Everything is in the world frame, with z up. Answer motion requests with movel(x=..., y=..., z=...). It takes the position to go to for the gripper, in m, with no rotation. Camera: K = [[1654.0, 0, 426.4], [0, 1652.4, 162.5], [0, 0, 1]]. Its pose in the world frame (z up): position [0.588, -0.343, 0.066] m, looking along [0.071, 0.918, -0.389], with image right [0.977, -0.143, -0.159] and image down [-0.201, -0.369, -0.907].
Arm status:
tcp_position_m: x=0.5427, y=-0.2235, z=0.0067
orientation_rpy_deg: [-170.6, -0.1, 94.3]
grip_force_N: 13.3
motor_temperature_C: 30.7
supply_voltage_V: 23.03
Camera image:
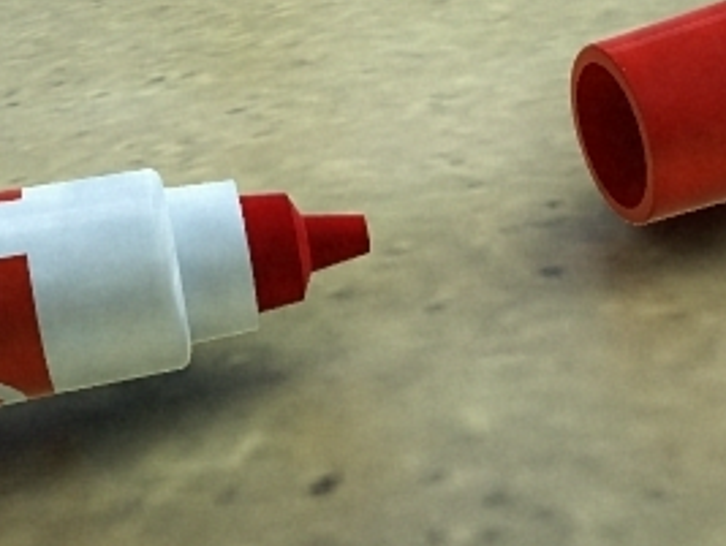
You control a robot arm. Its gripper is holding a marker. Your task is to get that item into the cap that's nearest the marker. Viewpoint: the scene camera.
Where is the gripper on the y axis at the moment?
-0.2235 m
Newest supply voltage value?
23.03 V
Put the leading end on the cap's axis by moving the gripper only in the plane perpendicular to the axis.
movel(x=0.5420, y=-0.2205, z=0.0073)
